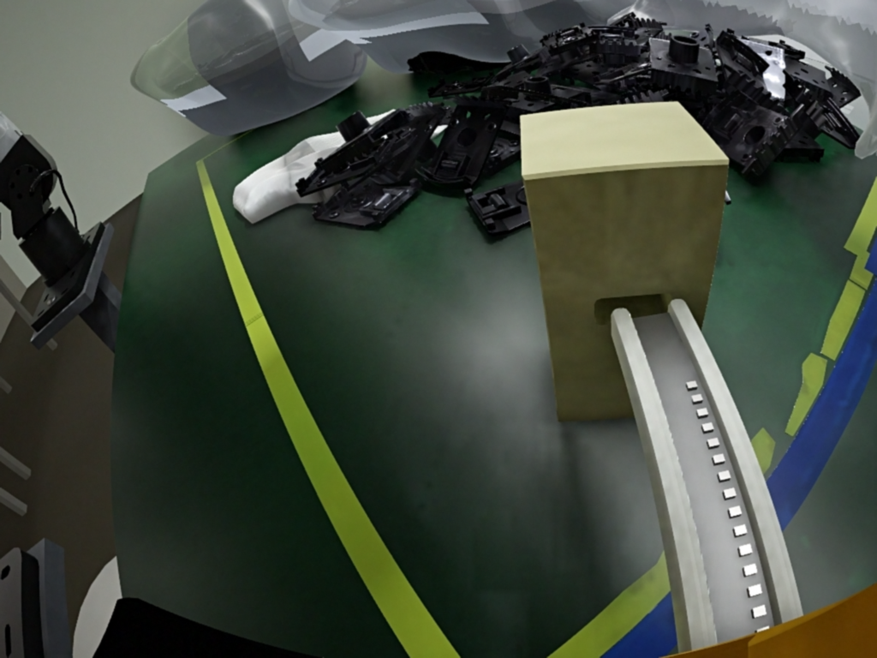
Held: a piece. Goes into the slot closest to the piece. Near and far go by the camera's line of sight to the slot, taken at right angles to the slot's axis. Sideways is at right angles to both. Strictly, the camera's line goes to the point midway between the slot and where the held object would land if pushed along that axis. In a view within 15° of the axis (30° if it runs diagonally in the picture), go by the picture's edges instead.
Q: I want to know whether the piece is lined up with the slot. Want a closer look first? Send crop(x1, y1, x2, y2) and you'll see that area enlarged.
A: crop(477, 220, 877, 620)
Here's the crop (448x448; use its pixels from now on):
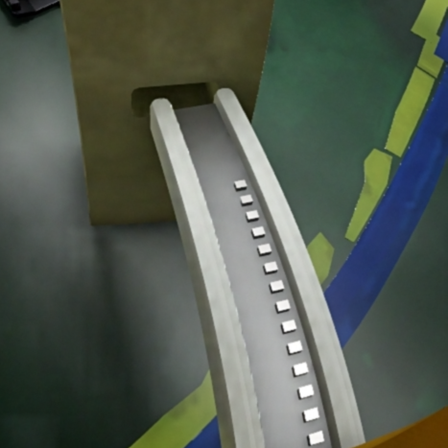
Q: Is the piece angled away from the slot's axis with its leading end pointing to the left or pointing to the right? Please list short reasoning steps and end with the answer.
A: Leading end at (190, 105)
50 mm back along its center line: (282, 390)
If it were straight, that would be at (233, 407)
The difference has a component of 48.1 px to the right
At about 8.25 px/mm, that's 48.1 / 8.25 = 5.8 mm
Its tail end leans asin(5.8 / 50) = 7° that way, so its leading end points to the left
Answer: Left
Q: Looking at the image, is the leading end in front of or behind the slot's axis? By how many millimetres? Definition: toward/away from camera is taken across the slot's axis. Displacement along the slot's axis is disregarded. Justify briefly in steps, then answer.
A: Leading end at (190, 105), slot at (174, 100)
Gap along the axis ≈ 3.0 mm
Pushed straight in, it lands at (187, 93)
Its miss has a component of 3.5 px toward the viewer
Scale that way ≈ 3.89 px/mm
Offset = 3.5 / 3.89 = 0.9 mm
Answer: In front, 0.9 mm
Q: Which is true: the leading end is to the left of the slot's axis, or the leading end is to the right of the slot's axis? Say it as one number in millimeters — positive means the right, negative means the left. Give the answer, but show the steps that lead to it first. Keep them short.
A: Leading end at (190, 105), slot at (174, 100)
Gap along the axis ≈ 3.0 mm
Pushed straight in, it lands at (187, 93)
Its miss has a component of 13.5 px to the right
Scale that way ≈ 5.44 px/mm
Offset = 13.5 / 5.44 = 2.5 mm
Answer: 2.5
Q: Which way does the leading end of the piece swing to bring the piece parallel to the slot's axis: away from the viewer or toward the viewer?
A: Toward
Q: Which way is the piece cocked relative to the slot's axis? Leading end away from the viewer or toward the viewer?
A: Away
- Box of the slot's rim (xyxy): [131, 81, 219, 118]
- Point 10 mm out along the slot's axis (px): (183, 143)
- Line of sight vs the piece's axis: 44°
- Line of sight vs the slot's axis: 46°
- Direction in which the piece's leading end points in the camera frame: [0.08, -0.65, 0.75]
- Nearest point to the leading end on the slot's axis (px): (177, 112)
